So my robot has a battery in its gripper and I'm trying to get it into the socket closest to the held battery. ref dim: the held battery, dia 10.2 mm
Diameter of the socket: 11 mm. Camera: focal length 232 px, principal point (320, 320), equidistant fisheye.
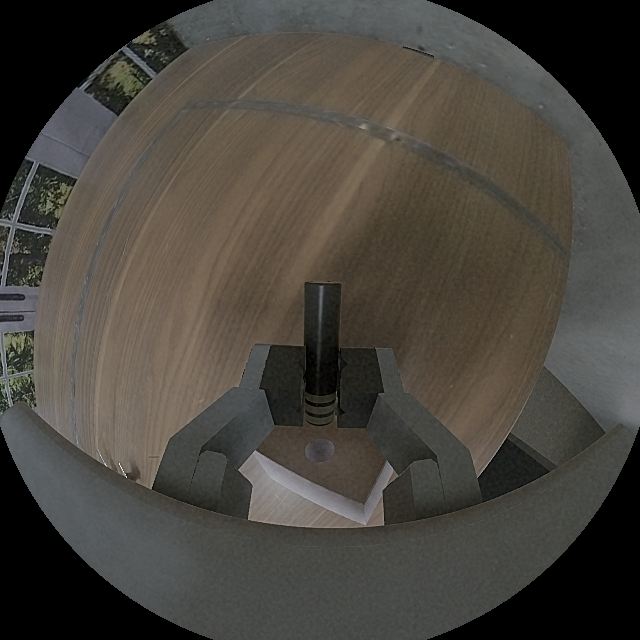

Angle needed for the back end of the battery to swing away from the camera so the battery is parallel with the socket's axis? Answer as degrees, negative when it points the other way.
-8.8

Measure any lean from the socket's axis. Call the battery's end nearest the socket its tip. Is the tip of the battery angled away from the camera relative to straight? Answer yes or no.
no

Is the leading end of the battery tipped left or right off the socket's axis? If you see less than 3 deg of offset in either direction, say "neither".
Left

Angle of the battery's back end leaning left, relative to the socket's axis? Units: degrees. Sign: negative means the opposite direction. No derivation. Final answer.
-13.4

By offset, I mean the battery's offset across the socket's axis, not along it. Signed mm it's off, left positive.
-3 mm

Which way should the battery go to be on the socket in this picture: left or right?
left

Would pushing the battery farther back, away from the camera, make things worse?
Yes

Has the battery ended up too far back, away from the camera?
Yes

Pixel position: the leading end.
(319, 419)

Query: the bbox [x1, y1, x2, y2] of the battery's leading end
[303, 410, 334, 429]

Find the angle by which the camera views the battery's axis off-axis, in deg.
51.7 deg

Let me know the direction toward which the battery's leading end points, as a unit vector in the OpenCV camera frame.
[-0.03, 0.97, 0.24]

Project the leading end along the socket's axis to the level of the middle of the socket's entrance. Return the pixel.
(326, 444)

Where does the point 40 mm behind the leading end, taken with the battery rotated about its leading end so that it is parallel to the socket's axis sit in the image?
(290, 308)
